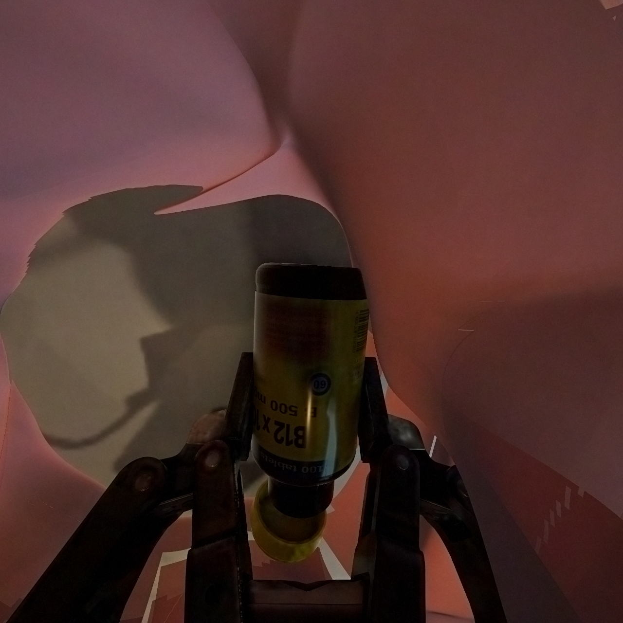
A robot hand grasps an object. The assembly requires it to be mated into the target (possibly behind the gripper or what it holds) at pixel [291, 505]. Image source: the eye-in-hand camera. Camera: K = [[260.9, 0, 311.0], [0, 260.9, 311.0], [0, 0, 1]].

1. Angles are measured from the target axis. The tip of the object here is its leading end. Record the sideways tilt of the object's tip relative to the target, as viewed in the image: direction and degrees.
Right, 13.3°
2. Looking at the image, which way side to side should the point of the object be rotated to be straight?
Left
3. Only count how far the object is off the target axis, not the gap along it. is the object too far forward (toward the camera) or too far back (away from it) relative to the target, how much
too far forward, 10 mm
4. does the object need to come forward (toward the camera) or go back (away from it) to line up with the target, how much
back, 10 mm
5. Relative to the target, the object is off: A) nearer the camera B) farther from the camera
A
